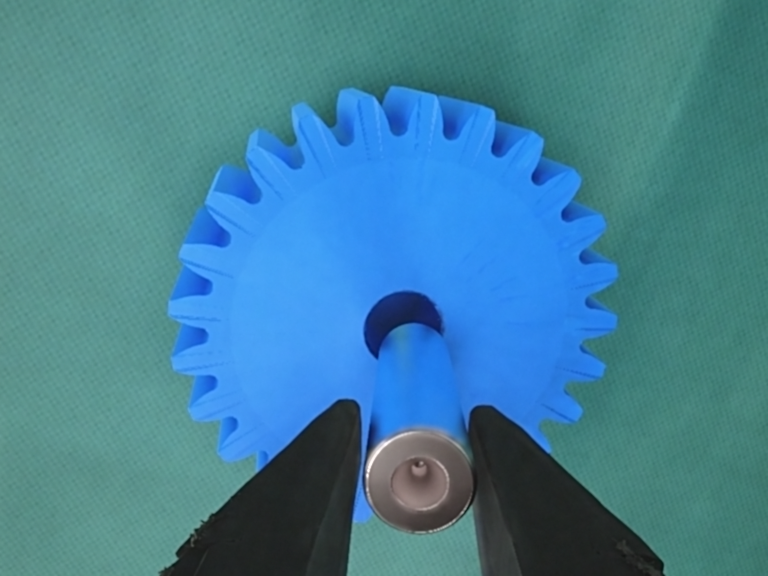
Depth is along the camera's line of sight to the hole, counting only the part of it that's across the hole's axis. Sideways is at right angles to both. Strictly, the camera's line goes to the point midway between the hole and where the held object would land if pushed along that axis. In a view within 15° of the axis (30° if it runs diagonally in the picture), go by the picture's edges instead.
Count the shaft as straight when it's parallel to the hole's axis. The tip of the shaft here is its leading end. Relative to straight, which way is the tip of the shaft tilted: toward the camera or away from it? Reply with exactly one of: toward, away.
away
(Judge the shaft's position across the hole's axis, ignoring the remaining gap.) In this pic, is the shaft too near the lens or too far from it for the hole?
Too far
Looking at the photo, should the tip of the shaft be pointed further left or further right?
It should be pointed further left.
